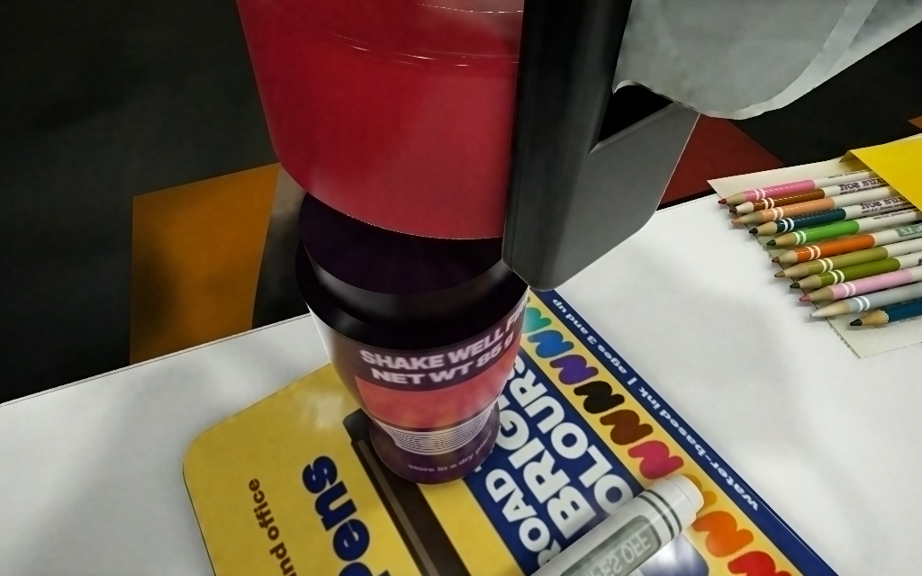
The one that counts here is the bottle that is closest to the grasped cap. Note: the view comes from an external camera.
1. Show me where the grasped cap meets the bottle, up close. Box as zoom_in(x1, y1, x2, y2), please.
zoom_in(190, 0, 710, 520)
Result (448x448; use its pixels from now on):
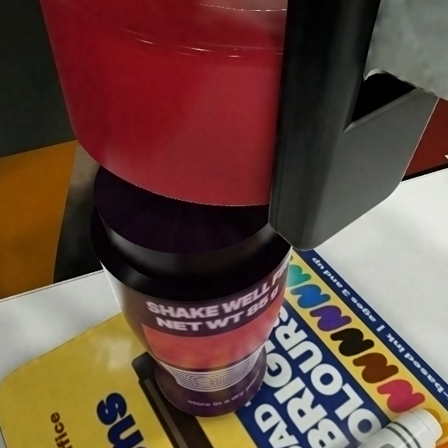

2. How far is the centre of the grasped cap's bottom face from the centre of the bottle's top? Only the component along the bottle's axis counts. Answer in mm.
21.6 mm

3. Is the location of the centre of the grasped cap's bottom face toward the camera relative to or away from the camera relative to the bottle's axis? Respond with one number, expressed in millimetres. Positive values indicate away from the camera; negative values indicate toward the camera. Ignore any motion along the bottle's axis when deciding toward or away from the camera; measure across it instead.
-5.9

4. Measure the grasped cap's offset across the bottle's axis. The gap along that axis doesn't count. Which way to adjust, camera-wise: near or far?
Far.

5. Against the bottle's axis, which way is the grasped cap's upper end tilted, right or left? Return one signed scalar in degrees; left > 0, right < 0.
-5

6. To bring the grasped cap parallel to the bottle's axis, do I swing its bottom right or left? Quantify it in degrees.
right, 5 degrees

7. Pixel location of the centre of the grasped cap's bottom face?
(223, 104)

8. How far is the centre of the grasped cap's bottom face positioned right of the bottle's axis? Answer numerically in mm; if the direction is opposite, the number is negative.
7.1

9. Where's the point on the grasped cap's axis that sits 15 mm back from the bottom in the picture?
(230, 7)

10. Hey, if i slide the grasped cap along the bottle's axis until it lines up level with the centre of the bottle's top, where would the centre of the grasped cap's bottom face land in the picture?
(225, 194)

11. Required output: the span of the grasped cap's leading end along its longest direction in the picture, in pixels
300 px

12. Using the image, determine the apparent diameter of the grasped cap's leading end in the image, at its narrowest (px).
167 px

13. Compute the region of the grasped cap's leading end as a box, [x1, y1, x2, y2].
[70, 38, 368, 207]

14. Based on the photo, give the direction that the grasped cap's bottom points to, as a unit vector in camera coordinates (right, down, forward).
[-0.08, 0.63, 0.77]

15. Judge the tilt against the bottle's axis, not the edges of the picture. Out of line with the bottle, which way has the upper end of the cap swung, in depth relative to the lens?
Away from the lens

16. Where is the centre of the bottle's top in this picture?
(190, 177)

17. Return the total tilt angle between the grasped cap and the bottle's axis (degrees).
5 degrees
